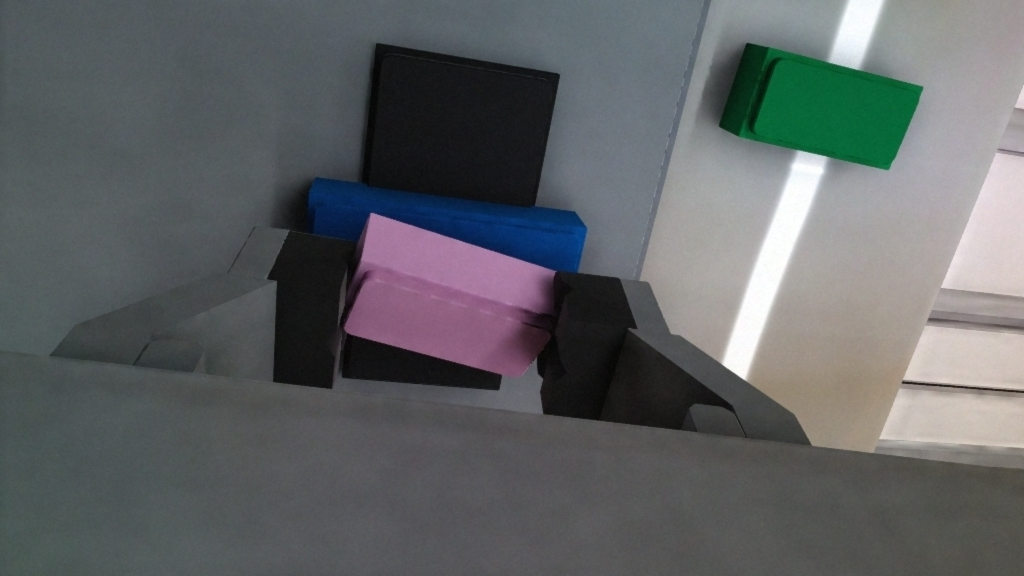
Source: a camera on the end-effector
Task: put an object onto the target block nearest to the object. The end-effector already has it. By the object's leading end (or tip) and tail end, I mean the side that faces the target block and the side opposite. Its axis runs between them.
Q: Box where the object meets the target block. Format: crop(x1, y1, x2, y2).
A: crop(220, 0, 770, 550)
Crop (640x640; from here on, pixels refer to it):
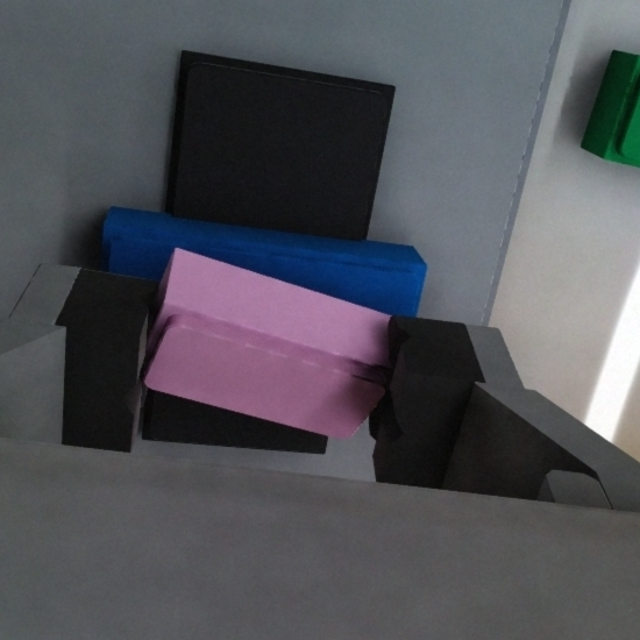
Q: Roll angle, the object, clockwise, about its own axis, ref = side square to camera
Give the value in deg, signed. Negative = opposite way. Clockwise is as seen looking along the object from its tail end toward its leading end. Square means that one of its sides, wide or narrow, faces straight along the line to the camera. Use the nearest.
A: 17
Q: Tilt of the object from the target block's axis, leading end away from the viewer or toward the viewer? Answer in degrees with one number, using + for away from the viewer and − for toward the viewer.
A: -24
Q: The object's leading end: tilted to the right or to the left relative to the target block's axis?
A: Right
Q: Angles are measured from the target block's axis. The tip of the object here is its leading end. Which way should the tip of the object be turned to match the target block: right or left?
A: Left
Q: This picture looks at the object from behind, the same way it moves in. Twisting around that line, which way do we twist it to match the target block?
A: Counterclockwise.
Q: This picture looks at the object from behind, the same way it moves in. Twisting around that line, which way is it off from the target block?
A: Clockwise.
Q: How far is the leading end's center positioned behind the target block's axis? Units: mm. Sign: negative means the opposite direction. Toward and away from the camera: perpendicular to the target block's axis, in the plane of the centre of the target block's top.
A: -0.3
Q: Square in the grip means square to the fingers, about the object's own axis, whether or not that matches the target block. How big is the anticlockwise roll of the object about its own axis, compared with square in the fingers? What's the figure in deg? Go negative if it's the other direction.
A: -13
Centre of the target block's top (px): (264, 300)
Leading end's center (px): (271, 321)
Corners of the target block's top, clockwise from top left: (109, 234), (423, 274), (404, 358), (101, 326)
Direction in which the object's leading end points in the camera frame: [0.01, -0.75, 0.67]
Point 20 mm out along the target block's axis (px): (274, 355)
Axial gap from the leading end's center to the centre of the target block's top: 9.2 mm
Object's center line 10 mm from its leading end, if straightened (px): (276, 350)
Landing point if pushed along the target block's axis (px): (266, 297)
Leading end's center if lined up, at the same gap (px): (269, 323)
